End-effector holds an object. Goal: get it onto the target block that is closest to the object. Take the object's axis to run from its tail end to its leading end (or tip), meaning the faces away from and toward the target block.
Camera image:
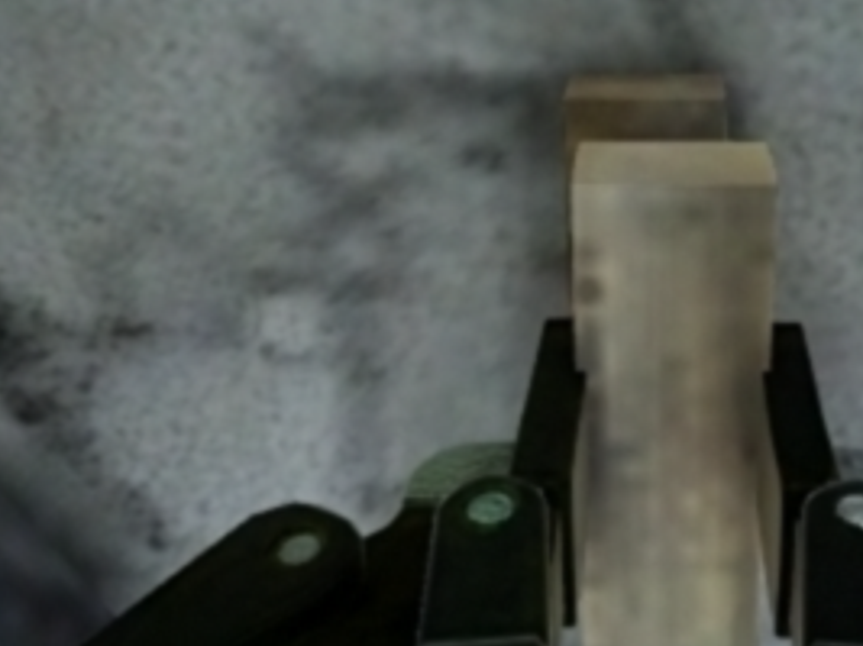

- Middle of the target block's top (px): (647, 320)
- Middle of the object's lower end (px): (670, 381)
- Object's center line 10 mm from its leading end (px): (671, 423)
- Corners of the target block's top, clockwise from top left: (559, 98), (728, 96), (726, 519), (575, 520)
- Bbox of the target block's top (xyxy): [559, 96, 728, 520]
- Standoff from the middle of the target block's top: 20 mm
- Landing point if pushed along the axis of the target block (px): (669, 317)
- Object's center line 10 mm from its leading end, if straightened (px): (671, 420)
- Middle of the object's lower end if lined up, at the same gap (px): (646, 384)
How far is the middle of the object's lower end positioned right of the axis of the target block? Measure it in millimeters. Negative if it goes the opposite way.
+4
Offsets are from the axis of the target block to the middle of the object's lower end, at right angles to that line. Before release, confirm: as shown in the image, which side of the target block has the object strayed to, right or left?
Right
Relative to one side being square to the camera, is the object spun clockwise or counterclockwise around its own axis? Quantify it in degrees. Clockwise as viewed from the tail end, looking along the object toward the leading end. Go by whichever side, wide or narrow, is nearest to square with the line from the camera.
1° clockwise
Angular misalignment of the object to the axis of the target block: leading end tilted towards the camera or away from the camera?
Towards
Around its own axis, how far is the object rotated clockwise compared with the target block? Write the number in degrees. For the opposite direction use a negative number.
+1
